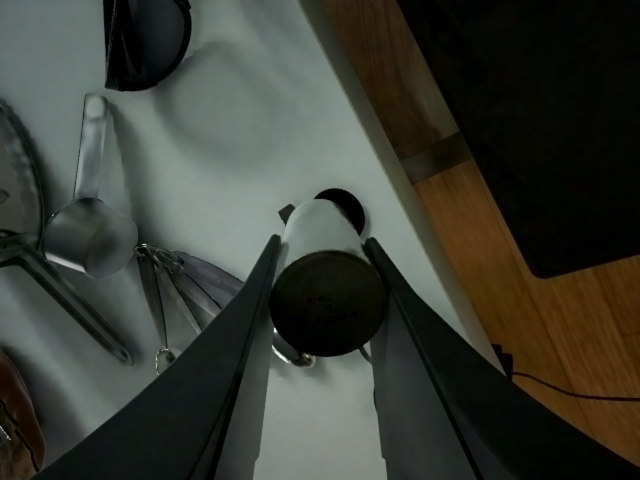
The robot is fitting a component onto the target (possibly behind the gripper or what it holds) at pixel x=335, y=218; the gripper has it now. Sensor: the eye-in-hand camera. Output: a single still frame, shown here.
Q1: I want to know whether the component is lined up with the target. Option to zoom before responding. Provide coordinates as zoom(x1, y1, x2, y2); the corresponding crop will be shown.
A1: zoom(110, 80, 440, 410)
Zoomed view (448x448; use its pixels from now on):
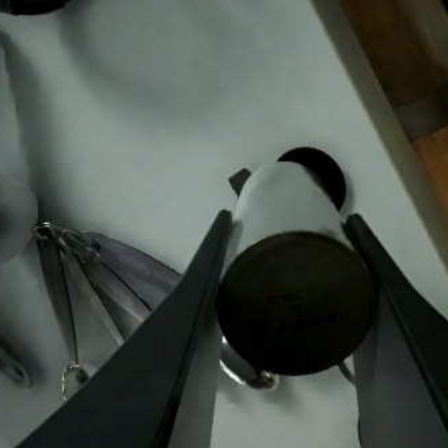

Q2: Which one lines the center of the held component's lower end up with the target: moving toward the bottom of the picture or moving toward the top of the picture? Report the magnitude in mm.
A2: down, 0.3 mm

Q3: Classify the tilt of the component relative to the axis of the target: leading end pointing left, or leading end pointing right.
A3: left

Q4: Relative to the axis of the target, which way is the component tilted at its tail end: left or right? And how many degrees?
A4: right, 25 deg

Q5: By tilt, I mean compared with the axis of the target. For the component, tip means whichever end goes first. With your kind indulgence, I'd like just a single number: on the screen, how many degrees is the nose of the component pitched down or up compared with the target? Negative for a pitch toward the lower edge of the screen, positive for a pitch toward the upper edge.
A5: -3°
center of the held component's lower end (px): (283, 206)
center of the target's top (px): (306, 187)
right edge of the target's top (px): (345, 191)
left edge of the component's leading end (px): (238, 205)
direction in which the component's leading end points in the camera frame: [-0.03, -0.28, 0.96]
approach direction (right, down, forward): [0.39, -0.30, 0.87]
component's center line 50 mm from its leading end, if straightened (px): (209, 259)
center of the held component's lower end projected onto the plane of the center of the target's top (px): (311, 187)
